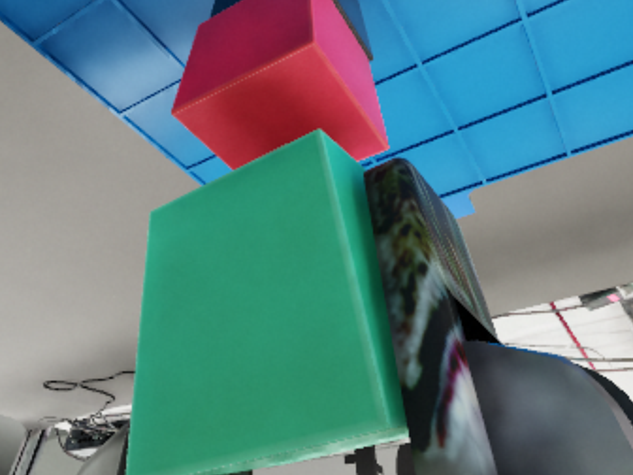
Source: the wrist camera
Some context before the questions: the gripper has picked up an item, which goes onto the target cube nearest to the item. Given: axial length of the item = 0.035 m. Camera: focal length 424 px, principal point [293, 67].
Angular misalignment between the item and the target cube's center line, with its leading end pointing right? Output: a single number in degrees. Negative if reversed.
-8

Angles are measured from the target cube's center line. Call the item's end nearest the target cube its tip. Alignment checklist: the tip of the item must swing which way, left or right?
right

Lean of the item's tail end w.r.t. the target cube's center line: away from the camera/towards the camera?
away

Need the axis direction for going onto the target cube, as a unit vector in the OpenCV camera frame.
[-0.01, -0.61, 0.79]

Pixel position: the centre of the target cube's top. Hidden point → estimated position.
[284, 132]

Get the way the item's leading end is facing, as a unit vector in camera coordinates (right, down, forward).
[-0.15, -0.71, 0.69]

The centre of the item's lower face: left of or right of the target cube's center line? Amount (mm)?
0.5 mm right

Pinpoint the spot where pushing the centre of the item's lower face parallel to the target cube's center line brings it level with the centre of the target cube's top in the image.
[286, 139]

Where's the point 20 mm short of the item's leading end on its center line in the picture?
[303, 325]

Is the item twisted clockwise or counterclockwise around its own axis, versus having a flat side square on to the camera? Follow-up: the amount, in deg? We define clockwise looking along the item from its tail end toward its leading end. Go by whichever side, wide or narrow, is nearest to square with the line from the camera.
30 degrees counterclockwise

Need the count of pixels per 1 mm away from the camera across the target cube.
3.2

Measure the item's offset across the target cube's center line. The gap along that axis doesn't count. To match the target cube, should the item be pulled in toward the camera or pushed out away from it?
Pulled in

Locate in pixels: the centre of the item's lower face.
[286, 205]
